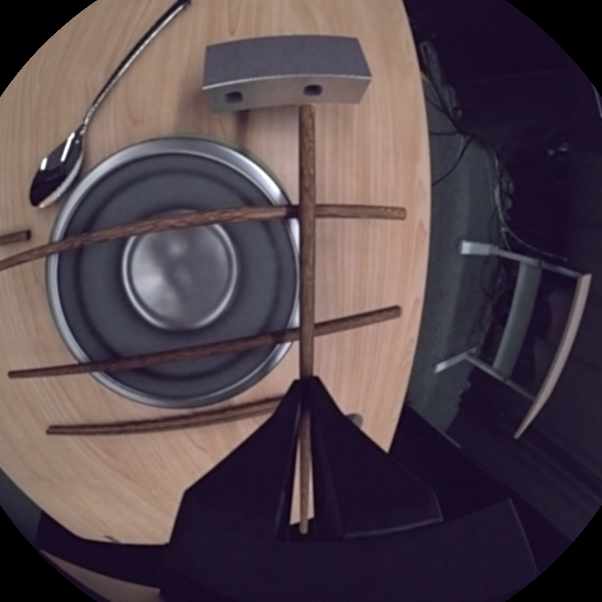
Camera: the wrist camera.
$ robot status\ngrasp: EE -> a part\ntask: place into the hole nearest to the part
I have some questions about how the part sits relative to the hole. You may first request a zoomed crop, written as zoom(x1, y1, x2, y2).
zoom(250, 50, 360, 160)
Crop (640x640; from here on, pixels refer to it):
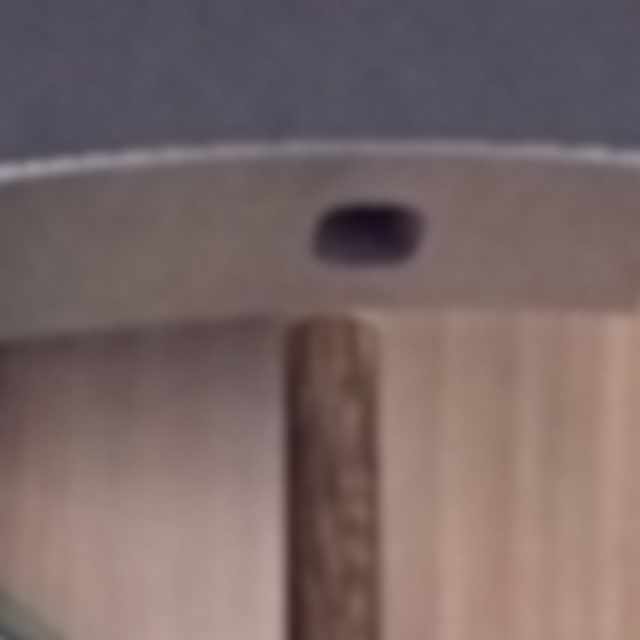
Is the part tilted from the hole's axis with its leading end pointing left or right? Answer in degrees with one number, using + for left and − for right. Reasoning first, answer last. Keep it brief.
Leading end at (330, 336)
20 mm back along its center line: (331, 538)
If it were straight, that would be at (364, 538)
The difference has a component of 32.2 px left
At about 13.4 px/mm, that's 32.2 / 13.4 = 2.4 mm
Its rear end leans asin(2.4 / 20) = 7° that way, so its leading end points right
=> -7
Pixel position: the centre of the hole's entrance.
(368, 236)
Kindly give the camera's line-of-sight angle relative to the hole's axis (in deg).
51°
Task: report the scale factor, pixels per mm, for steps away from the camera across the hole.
6.9
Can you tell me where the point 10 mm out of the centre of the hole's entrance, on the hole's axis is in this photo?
(385, 322)
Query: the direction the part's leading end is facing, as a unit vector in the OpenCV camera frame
[0.00, -0.99, -0.13]
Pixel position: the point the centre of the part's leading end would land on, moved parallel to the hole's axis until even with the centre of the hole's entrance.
(312, 233)
